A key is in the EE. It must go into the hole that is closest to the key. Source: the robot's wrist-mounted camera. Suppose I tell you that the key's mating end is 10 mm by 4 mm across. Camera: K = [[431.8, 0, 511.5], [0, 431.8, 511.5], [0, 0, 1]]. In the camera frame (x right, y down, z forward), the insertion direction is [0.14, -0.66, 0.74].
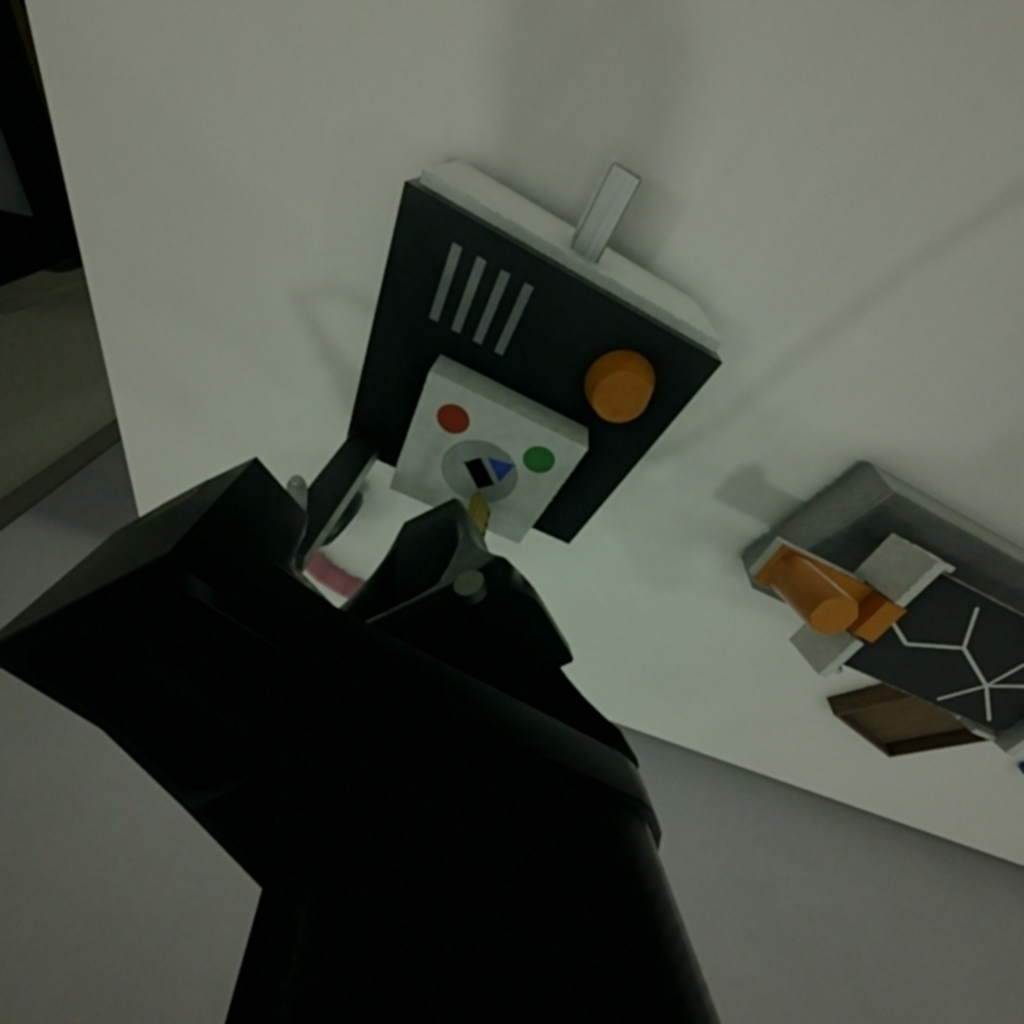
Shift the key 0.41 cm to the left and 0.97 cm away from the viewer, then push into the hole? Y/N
No. That move goes the wrong way. Roll the key 3.9° clockwise, as seen from its tail end. Move the key 0.41 cm to the left and 0.97 cm toward the viewer. Then slide it straight in.

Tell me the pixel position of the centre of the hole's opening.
(479, 473)

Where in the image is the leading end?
(482, 498)

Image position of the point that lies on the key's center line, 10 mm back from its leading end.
(478, 515)

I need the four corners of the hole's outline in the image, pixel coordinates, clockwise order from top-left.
(465, 462), (480, 459), (492, 483), (478, 487)

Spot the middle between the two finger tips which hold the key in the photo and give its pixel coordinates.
(458, 557)

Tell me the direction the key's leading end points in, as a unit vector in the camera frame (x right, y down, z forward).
[0.11, -0.64, 0.76]

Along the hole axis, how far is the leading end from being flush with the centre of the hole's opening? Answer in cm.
0.26 cm

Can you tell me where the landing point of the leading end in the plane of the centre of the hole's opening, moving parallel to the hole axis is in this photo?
(483, 494)

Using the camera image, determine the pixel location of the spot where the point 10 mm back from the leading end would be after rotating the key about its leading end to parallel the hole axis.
(477, 515)
